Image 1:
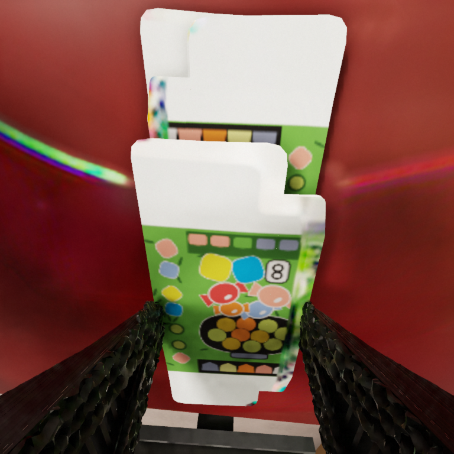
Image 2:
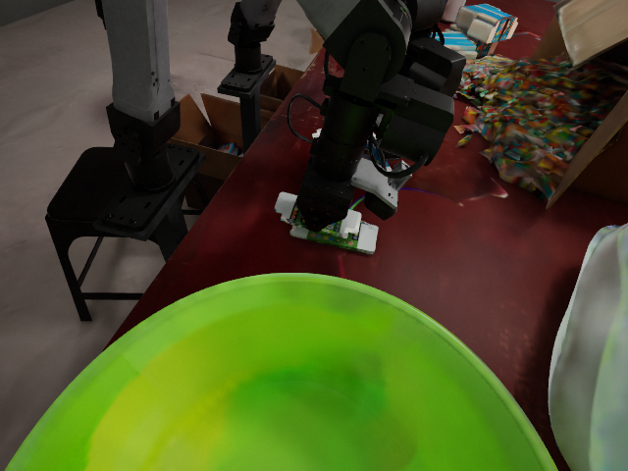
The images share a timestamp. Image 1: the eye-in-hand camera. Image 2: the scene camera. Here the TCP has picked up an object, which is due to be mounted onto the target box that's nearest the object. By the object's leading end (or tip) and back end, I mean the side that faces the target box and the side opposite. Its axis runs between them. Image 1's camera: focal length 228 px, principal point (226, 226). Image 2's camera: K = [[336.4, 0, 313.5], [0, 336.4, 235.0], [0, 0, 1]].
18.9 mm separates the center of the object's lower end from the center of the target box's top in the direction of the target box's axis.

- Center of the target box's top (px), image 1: (233, 225)
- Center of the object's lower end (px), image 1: (230, 311)
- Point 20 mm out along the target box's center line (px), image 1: (232, 255)
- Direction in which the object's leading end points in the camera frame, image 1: [0.04, -0.44, 0.90]
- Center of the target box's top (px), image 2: (334, 228)
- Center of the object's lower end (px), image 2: (317, 216)
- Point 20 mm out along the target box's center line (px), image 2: (336, 219)
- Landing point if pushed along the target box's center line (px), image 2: (316, 224)
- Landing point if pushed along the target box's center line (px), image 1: (231, 279)

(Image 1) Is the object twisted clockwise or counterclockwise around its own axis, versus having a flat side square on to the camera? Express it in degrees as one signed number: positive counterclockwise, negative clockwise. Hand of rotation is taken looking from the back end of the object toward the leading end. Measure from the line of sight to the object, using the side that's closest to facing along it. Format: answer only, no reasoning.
0

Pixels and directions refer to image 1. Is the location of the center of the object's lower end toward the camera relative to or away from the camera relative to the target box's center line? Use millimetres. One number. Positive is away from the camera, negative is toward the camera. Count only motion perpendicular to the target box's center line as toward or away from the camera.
30.0

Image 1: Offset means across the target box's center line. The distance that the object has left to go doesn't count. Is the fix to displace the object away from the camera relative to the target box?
No

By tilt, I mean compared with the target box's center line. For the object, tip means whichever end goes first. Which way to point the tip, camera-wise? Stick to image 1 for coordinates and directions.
Toward the camera.

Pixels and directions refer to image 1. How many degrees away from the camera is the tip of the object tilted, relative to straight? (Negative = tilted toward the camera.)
4°
